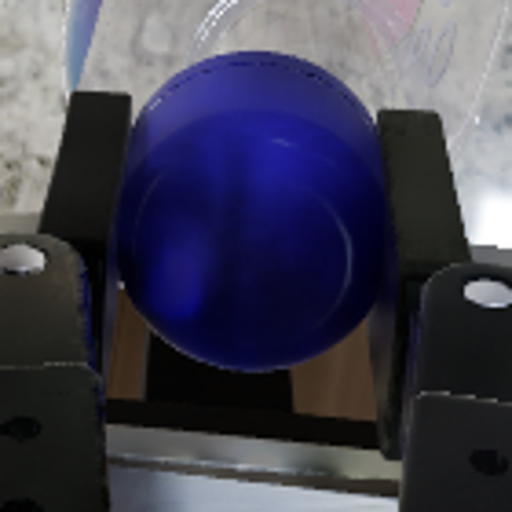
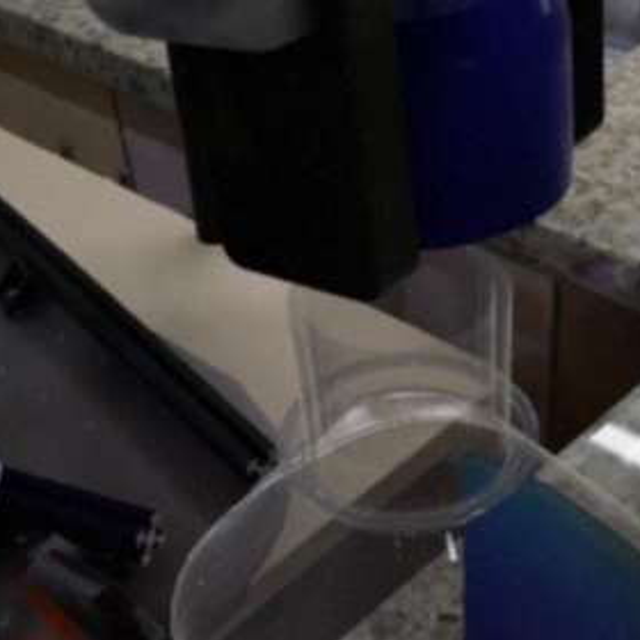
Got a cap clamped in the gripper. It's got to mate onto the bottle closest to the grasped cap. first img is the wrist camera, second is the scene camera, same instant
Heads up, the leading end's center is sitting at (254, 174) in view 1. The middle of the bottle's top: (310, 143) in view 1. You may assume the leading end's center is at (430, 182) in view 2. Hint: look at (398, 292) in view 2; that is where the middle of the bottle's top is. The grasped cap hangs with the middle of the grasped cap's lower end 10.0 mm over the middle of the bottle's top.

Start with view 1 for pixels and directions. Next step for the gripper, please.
Tilt the cap's tail end 2.1 degrees right and 3.4 degrees towards the camera, pivoting on its leading end. Move the cap 7.0 mm right. Then push it straight on.
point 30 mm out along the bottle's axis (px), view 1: (326, 246)
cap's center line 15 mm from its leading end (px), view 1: (253, 235)
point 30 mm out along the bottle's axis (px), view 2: (383, 24)
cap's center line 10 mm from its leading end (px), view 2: (424, 92)
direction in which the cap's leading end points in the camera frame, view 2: [0.12, 0.73, 0.67]
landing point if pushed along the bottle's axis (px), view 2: (432, 261)
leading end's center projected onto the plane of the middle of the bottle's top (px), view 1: (252, 143)
